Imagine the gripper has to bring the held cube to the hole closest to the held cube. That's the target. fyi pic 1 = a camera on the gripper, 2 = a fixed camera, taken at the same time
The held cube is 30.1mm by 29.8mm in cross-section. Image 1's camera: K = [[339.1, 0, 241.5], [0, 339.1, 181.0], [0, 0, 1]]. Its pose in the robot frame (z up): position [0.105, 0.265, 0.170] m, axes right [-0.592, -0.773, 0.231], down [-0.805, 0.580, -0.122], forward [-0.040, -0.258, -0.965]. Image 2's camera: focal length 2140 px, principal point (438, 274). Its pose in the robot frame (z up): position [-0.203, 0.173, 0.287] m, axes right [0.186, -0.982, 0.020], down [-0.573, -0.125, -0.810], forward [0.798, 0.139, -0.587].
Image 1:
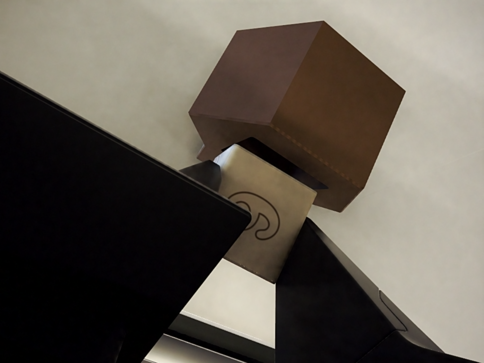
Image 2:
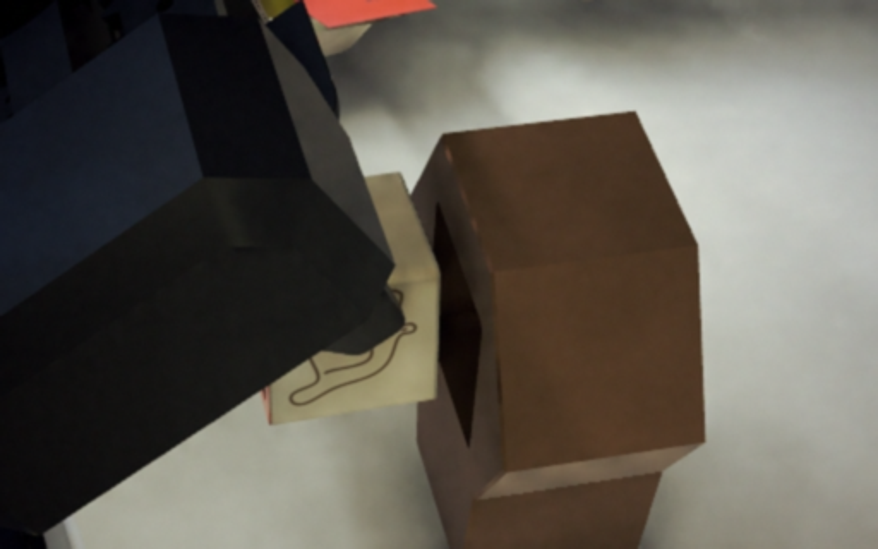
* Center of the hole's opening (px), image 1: (270, 167)
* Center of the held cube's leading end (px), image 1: (261, 173)
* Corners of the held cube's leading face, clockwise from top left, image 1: (214, 158), (235, 142), (319, 192), (281, 196)
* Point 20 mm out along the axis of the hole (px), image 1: (245, 216)
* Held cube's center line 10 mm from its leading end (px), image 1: (248, 199)
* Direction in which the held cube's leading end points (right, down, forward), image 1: [0.45, -0.87, 0.20]
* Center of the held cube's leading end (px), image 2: (418, 284)
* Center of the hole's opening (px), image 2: (453, 325)
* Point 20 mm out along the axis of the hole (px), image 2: (343, 340)
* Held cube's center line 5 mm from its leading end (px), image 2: (391, 288)
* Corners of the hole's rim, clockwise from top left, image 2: (436, 197), (482, 326), (469, 452), (426, 324)
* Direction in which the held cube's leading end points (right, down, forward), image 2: [0.97, -0.14, 0.21]
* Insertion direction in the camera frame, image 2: [0.97, -0.13, 0.21]
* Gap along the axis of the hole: 6 mm
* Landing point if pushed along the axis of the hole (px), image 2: (449, 280)
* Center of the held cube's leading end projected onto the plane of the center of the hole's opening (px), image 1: (269, 159)
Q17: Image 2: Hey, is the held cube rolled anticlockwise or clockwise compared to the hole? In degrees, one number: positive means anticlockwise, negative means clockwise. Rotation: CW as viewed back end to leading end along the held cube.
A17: 6
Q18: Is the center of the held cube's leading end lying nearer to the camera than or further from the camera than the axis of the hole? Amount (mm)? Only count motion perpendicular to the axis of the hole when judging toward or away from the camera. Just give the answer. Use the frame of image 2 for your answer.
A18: Nearer, 2 mm
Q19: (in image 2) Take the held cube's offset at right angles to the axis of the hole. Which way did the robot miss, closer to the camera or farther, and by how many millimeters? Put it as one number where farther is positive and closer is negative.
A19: -2 mm
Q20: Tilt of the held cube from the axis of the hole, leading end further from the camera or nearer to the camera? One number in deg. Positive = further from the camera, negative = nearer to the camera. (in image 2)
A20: 0
